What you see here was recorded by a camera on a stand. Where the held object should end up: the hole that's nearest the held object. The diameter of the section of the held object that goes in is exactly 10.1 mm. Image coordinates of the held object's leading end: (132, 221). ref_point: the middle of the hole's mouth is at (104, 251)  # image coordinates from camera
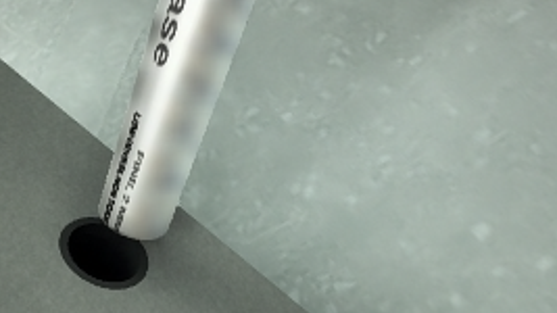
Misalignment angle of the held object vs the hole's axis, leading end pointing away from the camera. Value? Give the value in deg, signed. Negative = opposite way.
-11
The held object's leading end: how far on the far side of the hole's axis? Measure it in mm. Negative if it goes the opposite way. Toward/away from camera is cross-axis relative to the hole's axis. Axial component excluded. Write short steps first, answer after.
Leading end at (132, 221), hole at (104, 251)
Gap along the axis ≈ 4.4 mm
Pushed straight in, it lands at (121, 242)
Its miss has a component of 15.9 px further from the camera
Scale that way ≈ 4.8 px/mm
Offset = 15.9 / 4.8 = 3.3 mm
So: 3.3
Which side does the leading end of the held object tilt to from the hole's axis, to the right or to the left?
right
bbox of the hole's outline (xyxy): [67, 223, 140, 282]
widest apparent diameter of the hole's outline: 77 px
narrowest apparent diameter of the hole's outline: 53 px
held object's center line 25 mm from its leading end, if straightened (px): (211, 67)
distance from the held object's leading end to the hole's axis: 3.6 mm
